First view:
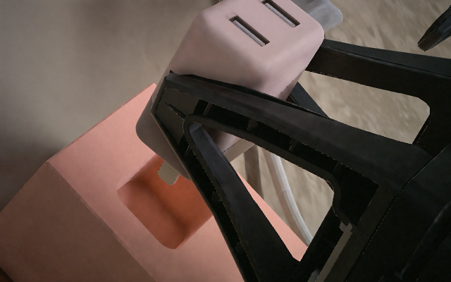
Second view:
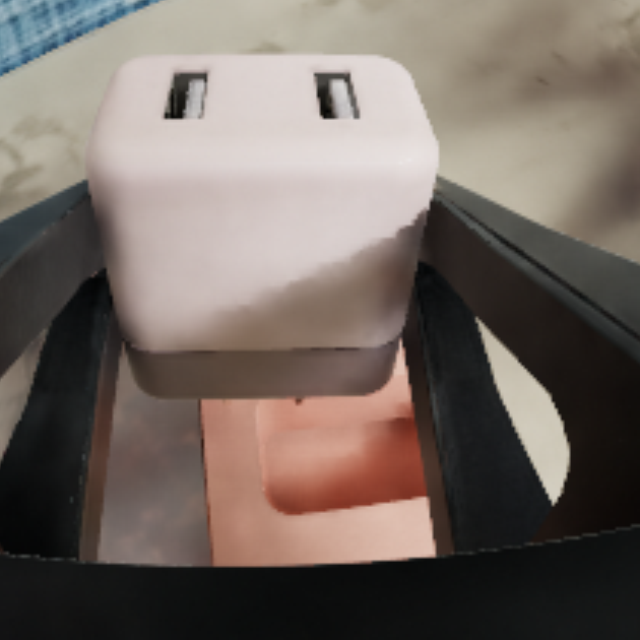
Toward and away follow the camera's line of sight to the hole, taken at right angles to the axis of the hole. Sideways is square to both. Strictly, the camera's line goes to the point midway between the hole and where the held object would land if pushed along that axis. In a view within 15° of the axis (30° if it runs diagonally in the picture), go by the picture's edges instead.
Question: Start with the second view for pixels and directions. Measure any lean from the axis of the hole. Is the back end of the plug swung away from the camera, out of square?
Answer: Yes
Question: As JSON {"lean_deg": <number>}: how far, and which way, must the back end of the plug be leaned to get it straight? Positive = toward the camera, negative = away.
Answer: {"lean_deg": 12}
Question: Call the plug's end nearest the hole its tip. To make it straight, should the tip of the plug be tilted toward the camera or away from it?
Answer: The tip should be tilted 12° away from the camera.
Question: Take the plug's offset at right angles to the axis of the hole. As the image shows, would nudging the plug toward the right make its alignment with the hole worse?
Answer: No
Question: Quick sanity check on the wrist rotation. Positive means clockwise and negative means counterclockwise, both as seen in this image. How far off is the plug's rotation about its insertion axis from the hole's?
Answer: 4°
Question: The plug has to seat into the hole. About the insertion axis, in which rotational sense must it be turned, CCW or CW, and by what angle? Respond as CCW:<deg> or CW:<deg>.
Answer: CCW:4
